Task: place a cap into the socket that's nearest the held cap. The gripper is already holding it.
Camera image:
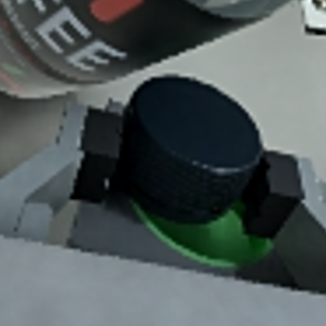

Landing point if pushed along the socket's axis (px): [167, 178]
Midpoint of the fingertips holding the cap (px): [185, 143]

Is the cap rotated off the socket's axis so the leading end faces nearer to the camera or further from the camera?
Further
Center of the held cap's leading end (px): [173, 167]

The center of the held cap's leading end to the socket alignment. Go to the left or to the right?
Right

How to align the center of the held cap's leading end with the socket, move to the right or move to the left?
Right
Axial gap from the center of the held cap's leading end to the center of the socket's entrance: 4.3 mm
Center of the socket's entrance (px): [202, 197]
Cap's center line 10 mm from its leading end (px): [187, 142]
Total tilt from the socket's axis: 4°
